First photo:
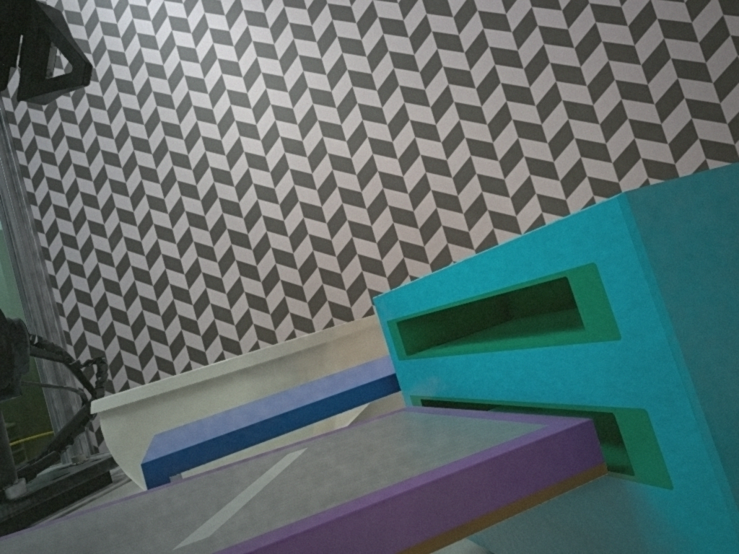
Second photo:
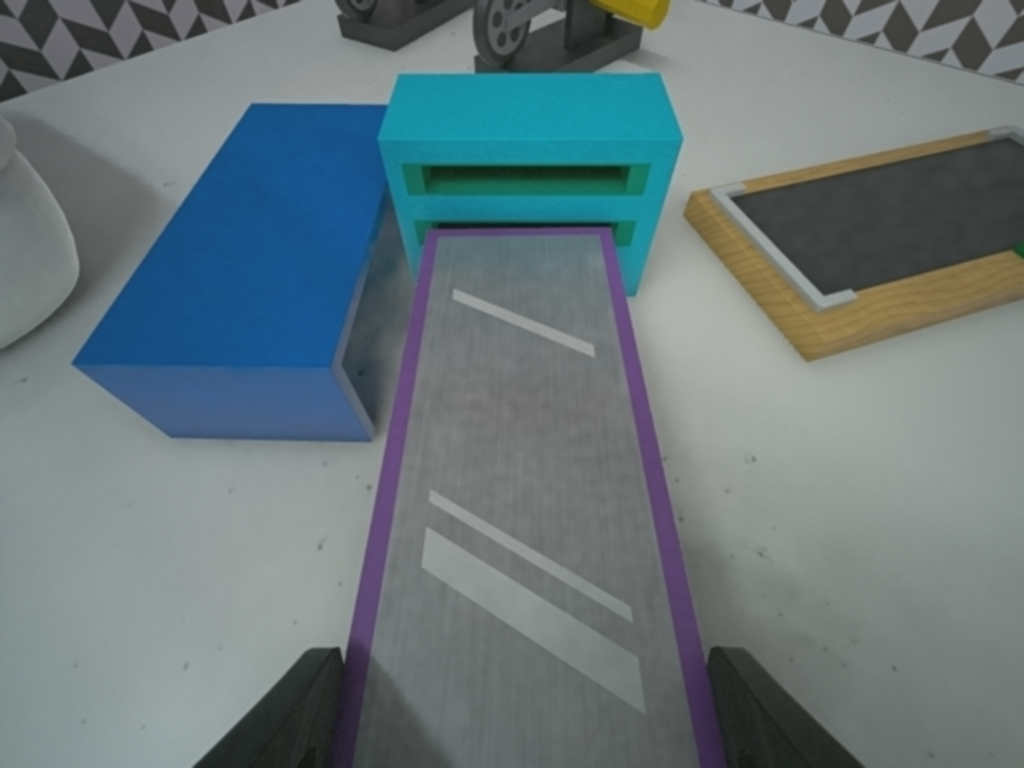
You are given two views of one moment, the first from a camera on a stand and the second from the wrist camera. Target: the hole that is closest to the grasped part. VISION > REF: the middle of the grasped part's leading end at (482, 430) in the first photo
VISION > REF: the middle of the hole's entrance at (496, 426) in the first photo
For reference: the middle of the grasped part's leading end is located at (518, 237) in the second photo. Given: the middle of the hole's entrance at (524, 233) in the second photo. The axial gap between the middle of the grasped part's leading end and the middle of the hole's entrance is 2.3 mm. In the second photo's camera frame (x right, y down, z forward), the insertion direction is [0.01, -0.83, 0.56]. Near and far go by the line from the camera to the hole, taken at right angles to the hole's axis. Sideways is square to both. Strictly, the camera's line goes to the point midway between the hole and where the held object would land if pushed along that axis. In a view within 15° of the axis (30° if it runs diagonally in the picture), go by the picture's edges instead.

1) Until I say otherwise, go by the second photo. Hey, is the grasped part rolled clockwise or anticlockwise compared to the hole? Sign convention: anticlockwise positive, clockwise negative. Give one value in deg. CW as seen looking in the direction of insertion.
1
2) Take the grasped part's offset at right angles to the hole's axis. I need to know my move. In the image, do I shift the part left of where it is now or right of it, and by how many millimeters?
Right of it, 2.3 mm
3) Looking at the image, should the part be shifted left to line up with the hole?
No
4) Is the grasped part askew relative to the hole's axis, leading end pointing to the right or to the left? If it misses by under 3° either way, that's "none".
none
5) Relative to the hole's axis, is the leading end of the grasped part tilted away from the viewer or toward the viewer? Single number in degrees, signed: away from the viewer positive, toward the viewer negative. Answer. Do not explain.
3
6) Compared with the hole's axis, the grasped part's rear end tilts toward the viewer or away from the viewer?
toward
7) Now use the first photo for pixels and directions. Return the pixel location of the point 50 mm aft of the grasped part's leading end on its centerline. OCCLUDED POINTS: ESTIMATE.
(260, 510)
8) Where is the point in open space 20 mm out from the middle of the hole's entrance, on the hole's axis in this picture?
(418, 461)
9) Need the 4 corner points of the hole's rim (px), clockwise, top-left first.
(420, 399), (613, 412), (635, 476), (431, 434)
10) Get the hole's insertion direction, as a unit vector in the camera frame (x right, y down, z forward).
[0.89, -0.25, 0.38]
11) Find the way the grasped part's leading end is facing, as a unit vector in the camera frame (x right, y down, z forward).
[0.90, -0.19, 0.38]
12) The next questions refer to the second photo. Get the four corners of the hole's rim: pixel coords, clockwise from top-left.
(431, 222), (618, 222), (613, 244), (435, 244)
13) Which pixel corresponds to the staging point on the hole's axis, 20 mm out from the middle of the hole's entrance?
(524, 269)
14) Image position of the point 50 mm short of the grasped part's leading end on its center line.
(519, 331)
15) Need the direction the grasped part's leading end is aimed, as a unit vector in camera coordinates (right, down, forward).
[0.00, -0.80, 0.60]
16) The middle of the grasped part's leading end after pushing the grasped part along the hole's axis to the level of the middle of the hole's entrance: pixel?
(518, 233)
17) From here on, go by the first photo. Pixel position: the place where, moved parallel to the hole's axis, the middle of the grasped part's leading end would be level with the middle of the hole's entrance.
(491, 426)
